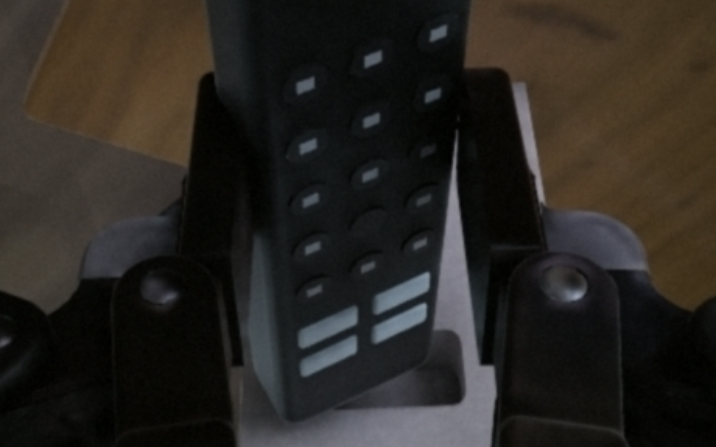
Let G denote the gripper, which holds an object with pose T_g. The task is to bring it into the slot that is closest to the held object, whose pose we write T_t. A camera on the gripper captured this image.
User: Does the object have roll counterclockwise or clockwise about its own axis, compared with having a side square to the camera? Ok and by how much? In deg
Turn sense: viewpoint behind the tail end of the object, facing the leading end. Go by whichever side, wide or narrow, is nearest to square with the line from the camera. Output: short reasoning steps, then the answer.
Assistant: Across its leading end, its midline runs from (275, 400) to (408, 336)
Square to the camera, that would run from (267, 367) to (419, 368)
So it's rolled about 29° counterclockwise
Answer: counterclockwise, 29°

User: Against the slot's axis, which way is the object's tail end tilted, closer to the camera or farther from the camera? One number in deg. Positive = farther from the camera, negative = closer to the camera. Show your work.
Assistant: If it were straight, the object would be seen about 29° from end-on
It's seen about 28° from end-on
Its tail end leans 29 - 28 = 1° closer to the camera, so its leading end points farther from the camera
Answer: -1

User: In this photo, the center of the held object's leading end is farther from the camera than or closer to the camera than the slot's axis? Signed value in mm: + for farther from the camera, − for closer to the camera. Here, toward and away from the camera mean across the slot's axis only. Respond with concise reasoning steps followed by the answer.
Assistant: Leading end at (343, 367), slot at (377, 369)
Gap along the axis ≈ 1.4 mm
Pushed straight in, it lands at (343, 371)
Its miss has a component of 1.9 px farther from the camera
Scale that way ≈ 4.6 px/mm
Offset = 1.9 / 4.6 = 0.4 mm
Answer: +0.4

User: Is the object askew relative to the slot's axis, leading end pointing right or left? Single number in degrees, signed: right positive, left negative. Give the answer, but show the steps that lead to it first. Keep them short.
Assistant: Leading end at (343, 367)
50 mm back along its center line: (343, 217)
If it were straight, that would be at (322, 217)
The difference has a component of 20.7 px right
At about 6.26 px/mm, that's 20.7 / 6.26 = 3.3 mm
Its tail end leans asin(3.3 / 50) = 4° that way, so its leading end points left
Answer: -4

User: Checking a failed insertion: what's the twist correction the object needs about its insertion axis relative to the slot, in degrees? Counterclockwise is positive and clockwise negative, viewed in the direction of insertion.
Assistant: -27°

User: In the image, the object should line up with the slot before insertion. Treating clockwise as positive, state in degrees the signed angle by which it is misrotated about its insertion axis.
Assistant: -27°

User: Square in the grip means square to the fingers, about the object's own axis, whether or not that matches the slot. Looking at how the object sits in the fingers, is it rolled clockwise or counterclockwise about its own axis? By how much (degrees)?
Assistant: counterclockwise, 28°

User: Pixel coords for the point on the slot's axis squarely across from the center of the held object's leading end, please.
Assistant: (377, 366)
